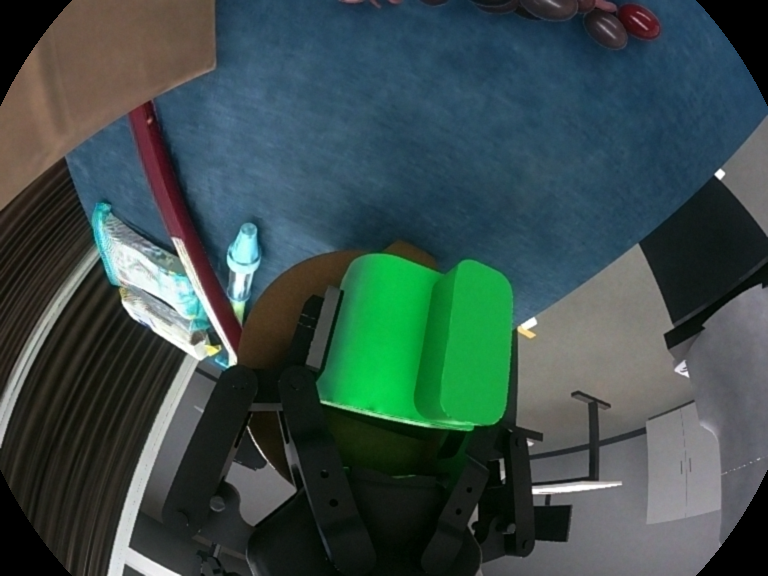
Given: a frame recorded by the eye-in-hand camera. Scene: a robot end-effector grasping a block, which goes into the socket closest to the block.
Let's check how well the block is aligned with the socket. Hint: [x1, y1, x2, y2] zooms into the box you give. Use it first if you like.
[160, 160, 460, 460]
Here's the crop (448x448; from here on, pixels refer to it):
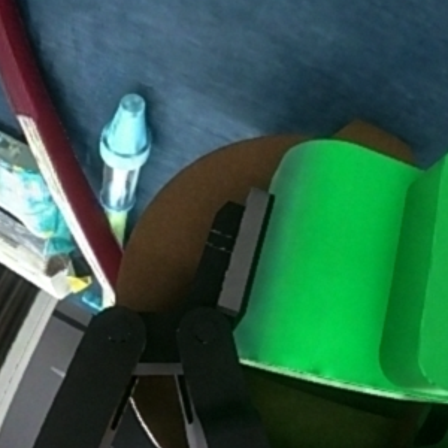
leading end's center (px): [336, 290]
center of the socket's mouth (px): [341, 311]
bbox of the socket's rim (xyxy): [226, 202, 427, 421]
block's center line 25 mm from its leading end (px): [366, 275]
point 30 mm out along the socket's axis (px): [385, 282]
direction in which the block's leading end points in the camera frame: [-0.33, 0.37, 0.87]
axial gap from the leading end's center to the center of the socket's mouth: 0.0074 m
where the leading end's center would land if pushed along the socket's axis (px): [327, 297]
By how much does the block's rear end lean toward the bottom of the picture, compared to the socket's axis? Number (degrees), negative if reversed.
10
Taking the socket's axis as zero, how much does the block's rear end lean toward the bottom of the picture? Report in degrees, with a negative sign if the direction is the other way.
10
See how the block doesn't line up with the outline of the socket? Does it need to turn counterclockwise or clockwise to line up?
clockwise
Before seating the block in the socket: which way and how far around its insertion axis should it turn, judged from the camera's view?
clockwise 6°
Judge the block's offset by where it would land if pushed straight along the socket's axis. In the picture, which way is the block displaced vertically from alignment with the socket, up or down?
Up
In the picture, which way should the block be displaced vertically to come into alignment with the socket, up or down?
Down
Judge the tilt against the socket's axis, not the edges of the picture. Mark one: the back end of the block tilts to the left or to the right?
left
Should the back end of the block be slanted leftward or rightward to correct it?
It should be slanted rightward.
